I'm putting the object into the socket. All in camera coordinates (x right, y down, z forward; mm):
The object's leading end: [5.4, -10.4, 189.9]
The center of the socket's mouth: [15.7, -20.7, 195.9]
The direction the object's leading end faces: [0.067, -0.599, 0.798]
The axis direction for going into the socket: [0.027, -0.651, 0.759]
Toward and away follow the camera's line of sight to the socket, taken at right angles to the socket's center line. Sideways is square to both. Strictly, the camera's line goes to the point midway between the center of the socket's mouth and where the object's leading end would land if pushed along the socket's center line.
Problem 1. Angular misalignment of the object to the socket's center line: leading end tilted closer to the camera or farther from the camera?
Farther
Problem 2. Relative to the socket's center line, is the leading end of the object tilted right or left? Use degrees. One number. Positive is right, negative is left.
2.1
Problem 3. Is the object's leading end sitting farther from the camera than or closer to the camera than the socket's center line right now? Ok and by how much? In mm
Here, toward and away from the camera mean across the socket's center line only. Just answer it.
Farther, 3.3 mm
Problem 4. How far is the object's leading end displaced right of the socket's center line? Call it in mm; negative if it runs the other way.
-10.2
